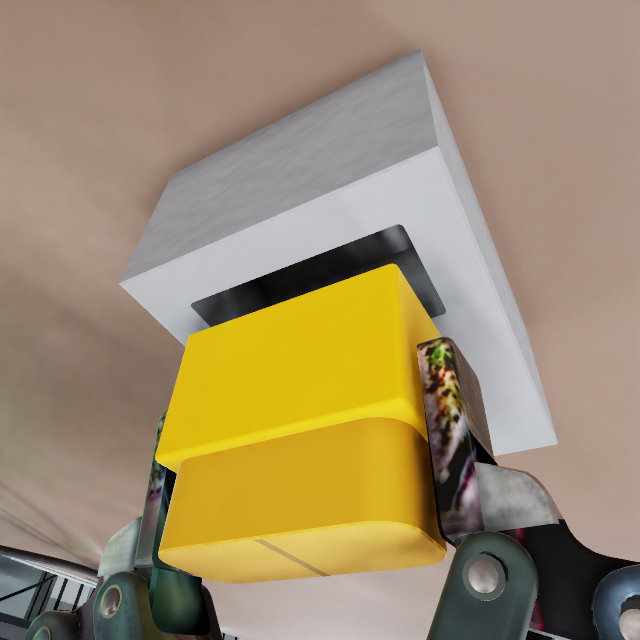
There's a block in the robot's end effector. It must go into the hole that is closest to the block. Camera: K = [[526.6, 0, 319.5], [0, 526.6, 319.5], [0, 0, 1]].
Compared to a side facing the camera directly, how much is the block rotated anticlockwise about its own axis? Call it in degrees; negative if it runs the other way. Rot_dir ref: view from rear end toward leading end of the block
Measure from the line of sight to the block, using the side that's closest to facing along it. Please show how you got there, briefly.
Across its leading end, its midline runs from (222, 365) to (421, 302)
Square to the camera, that would run from (198, 327) to (426, 345)
So it's rolled about 33° anticlockwise
Answer: 33
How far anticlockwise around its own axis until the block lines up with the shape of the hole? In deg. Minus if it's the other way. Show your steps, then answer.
Across its leading end, its midline runs from (222, 365) to (421, 302)
Matched to the hole, that would run from (220, 363) to (422, 304)
So it's rolled about 1° anticlockwise
Answer: -1
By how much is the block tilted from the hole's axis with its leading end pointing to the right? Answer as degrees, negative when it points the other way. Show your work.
Leading end at (312, 336)
50 mm back along its center line: (297, 524)
If it were straight, that would be at (294, 517)
The difference has a component of 3.8 px to the right
At about 4.83 px/mm, that's 3.8 / 4.83 = 0.8 mm
Its rear end leans asin(0.8 / 50) = 1° that way, so its leading end points to the left
Answer: -1
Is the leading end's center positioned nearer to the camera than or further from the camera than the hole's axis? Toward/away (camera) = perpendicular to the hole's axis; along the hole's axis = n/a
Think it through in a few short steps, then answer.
Leading end at (312, 336), hole at (316, 308)
Gap along the axis ≈ 10.0 mm
Pushed straight in, it lands at (315, 310)
Its miss has a component of 2.0 px further from the camera
Scale that way ≈ 2.49 px/mm
Offset = 2.0 / 2.49 = 0.8 mm
Answer: further
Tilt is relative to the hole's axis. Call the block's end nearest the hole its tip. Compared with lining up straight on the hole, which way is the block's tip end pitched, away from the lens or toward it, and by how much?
Toward the lens, 4°
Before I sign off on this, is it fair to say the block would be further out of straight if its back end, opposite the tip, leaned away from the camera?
Yes
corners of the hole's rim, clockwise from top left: (188, 304), (401, 222), (447, 313), (253, 371)
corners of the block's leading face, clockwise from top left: (186, 335), (395, 261), (443, 338), (253, 391)
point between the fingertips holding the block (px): (299, 372)
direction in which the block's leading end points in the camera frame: [0.05, -0.77, 0.64]
